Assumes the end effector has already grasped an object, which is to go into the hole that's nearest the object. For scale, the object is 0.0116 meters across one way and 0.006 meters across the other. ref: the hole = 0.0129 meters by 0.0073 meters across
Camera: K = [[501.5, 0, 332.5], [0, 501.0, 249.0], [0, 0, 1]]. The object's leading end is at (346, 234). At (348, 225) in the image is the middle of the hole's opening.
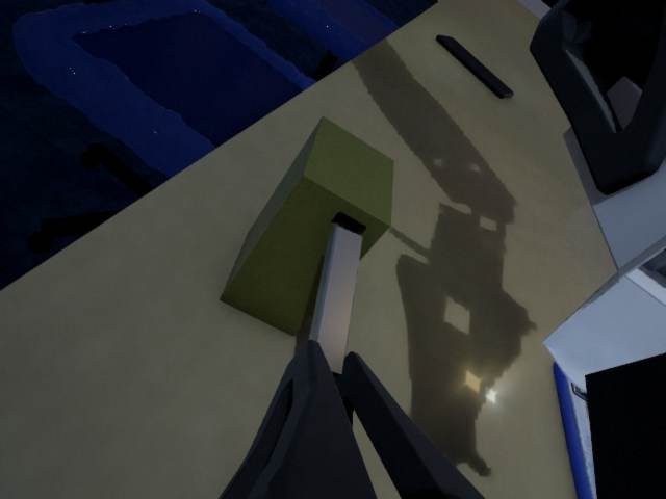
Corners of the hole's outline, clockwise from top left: (339, 210), (367, 227), (357, 239), (329, 223)
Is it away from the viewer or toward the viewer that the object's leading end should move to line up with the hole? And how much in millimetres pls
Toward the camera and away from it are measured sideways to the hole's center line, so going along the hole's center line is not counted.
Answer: 0 mm
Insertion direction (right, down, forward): [0.12, -0.61, 0.78]
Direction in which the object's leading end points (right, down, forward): [0.15, -0.84, 0.52]
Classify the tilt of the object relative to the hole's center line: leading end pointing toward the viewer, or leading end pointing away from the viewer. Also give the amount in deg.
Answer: Toward, 20°
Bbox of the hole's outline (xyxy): [329, 210, 367, 239]
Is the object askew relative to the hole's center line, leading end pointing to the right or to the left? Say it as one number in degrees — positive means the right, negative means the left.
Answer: 0
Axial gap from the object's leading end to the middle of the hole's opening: 6 mm
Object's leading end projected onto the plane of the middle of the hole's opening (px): (348, 224)
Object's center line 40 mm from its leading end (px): (329, 334)
